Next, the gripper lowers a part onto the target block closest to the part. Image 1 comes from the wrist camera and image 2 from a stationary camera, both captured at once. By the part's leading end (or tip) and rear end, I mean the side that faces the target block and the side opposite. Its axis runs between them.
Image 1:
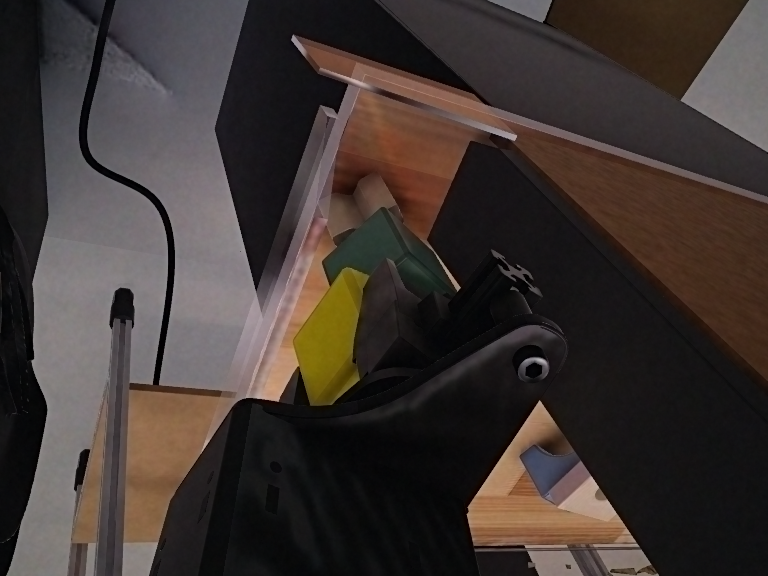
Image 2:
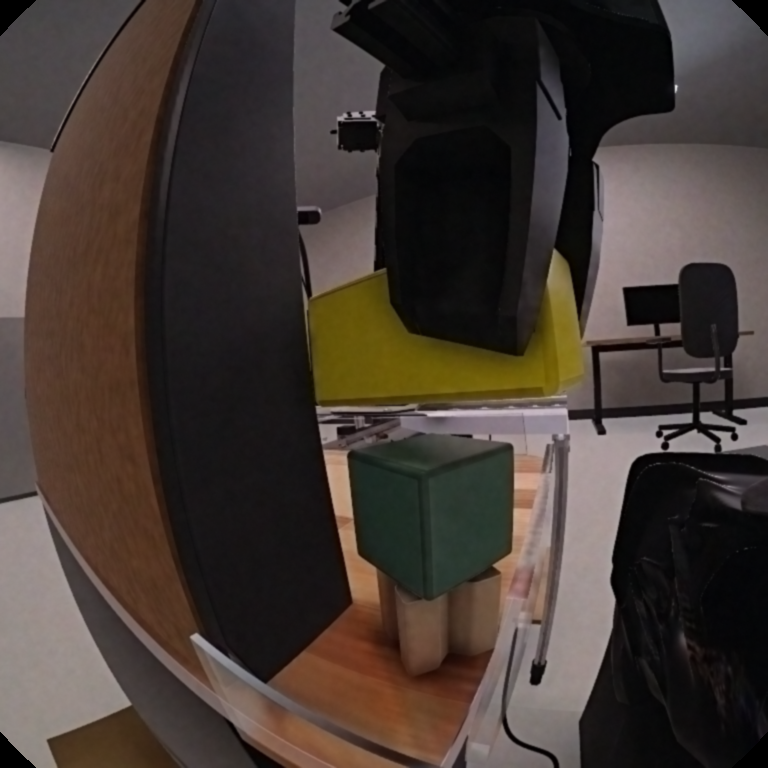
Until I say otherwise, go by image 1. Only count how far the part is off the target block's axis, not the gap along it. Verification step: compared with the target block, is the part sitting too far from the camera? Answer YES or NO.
NO
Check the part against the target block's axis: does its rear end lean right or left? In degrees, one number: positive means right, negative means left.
0.9
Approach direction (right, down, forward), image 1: [-0.27, -0.58, 0.77]
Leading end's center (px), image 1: (400, 333)
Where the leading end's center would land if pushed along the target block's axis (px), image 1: (389, 309)
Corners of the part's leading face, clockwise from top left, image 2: (314, 408), (386, 396), (585, 383), (557, 398)
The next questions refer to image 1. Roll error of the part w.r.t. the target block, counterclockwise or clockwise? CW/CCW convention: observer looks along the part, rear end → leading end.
Counterclockwise
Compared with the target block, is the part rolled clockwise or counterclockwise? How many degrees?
Counterclockwise, 14.4°
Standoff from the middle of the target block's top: 11.5 mm
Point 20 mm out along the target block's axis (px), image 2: (422, 362)
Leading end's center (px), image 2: (443, 397)
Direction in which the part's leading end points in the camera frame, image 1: [-0.29, -0.59, 0.75]
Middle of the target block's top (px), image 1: (402, 308)
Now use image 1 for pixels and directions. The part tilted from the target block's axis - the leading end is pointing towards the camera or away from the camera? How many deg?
Towards, 1.4°
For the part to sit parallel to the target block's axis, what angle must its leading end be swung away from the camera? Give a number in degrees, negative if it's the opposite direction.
1.4
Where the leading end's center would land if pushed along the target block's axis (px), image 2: (446, 446)
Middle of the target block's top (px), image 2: (428, 447)
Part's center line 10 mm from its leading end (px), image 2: (439, 354)
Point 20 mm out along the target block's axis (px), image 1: (423, 350)
